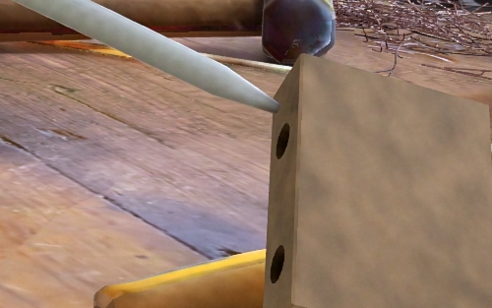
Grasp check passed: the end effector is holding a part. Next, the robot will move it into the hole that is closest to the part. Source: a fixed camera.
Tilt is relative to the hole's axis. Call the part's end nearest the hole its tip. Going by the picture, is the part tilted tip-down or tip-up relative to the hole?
tip-down

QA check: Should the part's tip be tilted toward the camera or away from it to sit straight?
The tip should be tilted 3.7° toward the camera.

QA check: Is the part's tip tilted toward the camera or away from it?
The tip is tilted 3.7° away from the camera.

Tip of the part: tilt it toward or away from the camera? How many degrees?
Toward, 3.7°

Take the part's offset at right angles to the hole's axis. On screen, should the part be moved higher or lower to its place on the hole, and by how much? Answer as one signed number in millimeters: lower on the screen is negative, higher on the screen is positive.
-5.3 mm

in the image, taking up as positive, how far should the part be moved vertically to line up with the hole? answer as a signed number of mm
-5.3 mm
